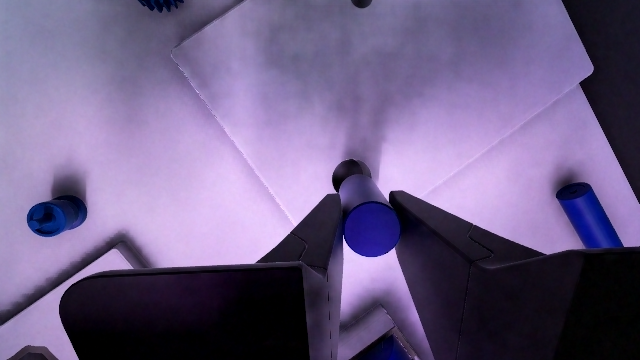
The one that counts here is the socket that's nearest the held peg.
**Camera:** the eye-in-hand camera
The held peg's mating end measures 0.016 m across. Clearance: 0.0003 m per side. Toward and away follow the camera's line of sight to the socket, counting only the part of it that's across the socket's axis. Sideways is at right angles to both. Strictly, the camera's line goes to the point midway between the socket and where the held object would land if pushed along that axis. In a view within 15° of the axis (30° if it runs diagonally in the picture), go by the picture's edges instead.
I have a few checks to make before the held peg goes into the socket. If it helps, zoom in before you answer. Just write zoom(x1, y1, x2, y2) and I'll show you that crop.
zoom(290, 110, 460, 280)
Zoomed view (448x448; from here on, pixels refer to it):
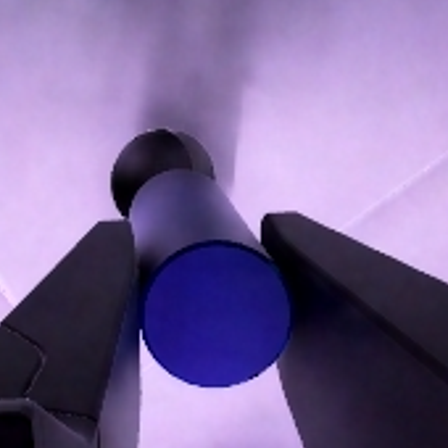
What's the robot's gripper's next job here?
Swing the held peg's tail end 7° toward the top of the picture and 7° away from the viewer, pivoting on its leading end. Move the held peg 4 mm toward the top of the picture and 4 mm toward the viewer. Then guide it straight in.
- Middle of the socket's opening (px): [163, 182]
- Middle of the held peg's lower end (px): [180, 218]
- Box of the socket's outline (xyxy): [111, 129, 214, 233]
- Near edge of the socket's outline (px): [118, 156]
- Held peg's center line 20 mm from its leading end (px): [191, 248]
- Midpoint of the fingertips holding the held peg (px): [185, 257]
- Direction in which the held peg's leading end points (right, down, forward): [0.03, -0.16, 0.99]
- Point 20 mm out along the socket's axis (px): [196, 198]
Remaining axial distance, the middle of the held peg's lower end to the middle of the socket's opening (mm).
Unclear from nearly end-on: probably 0 to 15 mm. A look from the side would help.
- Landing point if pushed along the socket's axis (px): [174, 215]
